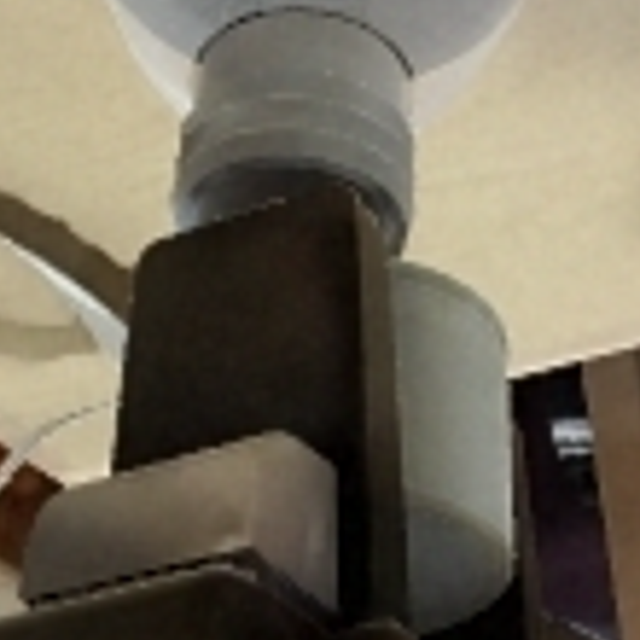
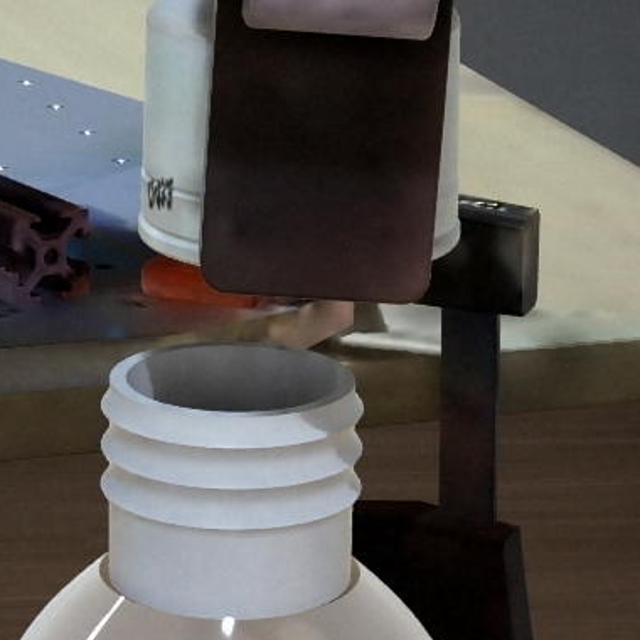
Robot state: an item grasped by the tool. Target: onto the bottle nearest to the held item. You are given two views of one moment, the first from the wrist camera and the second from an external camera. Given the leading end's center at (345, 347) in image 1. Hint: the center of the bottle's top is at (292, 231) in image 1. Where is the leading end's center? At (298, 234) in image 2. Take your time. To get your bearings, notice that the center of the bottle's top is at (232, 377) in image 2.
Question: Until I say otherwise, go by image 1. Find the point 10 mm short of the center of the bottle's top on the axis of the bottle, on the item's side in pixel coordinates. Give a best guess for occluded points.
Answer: (286, 308)
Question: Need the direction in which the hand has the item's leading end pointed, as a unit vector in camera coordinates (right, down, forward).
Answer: [0.00, -0.73, 0.68]
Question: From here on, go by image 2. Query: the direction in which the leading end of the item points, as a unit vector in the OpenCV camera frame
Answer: [-0.01, 0.96, 0.27]
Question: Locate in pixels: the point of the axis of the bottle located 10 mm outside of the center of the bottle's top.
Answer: (234, 283)
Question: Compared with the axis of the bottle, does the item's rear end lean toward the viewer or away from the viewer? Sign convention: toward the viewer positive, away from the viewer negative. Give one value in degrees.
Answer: 0
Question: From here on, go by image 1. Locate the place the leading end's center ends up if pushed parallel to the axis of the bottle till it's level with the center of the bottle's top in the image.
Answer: (350, 223)
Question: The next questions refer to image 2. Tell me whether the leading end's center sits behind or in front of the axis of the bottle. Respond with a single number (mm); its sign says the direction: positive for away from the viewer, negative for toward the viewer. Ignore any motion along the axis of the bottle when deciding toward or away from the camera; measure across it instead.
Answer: -1
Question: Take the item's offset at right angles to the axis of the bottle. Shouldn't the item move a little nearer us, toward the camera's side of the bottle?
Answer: No
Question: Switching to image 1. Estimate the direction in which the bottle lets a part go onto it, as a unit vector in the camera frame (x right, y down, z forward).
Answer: [0.00, -0.74, 0.68]
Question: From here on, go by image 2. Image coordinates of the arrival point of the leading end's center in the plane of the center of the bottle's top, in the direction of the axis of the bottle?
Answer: (295, 381)
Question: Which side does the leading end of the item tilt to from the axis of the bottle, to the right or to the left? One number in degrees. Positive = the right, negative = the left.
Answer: 0
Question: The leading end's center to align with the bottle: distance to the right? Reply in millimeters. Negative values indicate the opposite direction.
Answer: -6
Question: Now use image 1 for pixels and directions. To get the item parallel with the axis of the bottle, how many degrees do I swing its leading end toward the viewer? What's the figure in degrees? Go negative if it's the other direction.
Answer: 0
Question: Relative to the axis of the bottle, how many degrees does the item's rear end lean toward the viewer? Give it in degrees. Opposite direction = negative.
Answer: 0
